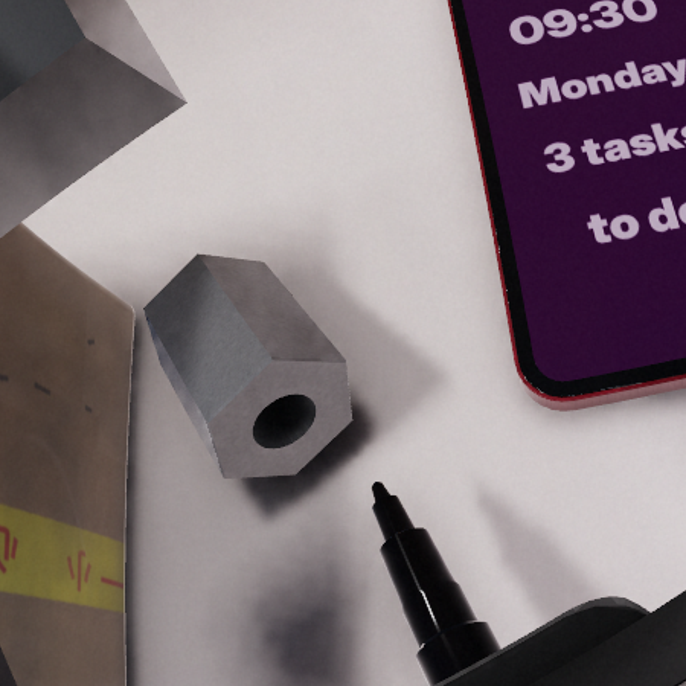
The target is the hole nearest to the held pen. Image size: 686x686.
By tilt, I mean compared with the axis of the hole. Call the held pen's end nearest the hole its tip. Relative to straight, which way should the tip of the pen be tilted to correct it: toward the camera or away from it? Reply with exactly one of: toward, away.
away

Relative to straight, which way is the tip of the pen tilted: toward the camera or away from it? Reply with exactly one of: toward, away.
toward

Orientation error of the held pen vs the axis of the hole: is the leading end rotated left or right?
right

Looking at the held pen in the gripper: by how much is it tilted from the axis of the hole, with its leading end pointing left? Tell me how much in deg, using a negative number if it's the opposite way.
-10.8

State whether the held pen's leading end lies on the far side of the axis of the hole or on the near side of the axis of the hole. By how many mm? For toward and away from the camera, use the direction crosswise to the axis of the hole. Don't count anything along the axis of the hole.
far side, 5.6 mm

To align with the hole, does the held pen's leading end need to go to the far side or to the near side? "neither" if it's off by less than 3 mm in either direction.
near side

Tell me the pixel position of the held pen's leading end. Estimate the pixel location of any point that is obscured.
(375, 481)

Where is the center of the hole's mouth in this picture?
(284, 422)

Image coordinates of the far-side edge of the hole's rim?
(298, 439)

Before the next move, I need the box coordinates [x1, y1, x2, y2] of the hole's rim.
[252, 394, 315, 448]

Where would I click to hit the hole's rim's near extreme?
(270, 403)

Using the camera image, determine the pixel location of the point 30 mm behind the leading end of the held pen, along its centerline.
(436, 609)

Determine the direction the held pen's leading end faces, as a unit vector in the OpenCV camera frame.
[-0.38, -0.63, 0.68]

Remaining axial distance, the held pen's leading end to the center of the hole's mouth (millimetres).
21.5 mm

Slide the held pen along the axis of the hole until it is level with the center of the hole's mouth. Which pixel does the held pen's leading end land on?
(323, 414)

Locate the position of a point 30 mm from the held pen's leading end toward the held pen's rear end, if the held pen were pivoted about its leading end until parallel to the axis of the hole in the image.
(462, 591)

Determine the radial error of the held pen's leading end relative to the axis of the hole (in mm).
9.4 mm
